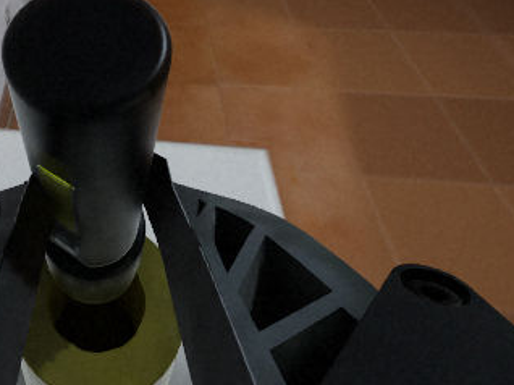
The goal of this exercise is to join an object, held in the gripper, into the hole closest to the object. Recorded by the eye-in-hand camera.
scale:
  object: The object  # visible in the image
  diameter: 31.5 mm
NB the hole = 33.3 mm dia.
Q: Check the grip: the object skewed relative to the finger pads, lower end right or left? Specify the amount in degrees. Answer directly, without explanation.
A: 0°
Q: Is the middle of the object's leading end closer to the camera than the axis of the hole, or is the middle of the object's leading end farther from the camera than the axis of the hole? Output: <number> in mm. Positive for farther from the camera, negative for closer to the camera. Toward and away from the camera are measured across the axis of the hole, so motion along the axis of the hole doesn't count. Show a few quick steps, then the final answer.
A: Lower end at [93, 255], hole at [95, 296]
Gap along the axis ≈ 5.9 mm
Pushed straight in, it lands at [92, 263]
Its miss has a component of 32.7 px farther from the camera
Scale that way ≈ 2.93 px/mm
Offset = 32.7 / 2.93 = 11.2 mm
Answer: 11.2
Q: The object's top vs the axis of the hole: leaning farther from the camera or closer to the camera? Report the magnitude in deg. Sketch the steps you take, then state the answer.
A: If it were straight, the object would be seen about 27° from end-on
It's seen about 15° from end-on
Its top leans 27 - 15 = 12° closer to the camera, so its lower end points farther from the camera
Answer: closer, 12°
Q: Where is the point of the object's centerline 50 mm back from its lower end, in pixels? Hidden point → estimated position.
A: [91, 204]
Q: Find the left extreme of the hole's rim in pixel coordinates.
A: [46, 294]
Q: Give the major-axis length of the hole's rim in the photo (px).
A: 104 px
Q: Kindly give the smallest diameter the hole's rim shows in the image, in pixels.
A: 97 px
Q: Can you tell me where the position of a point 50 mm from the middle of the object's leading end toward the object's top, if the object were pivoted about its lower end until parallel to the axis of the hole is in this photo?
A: [93, 168]
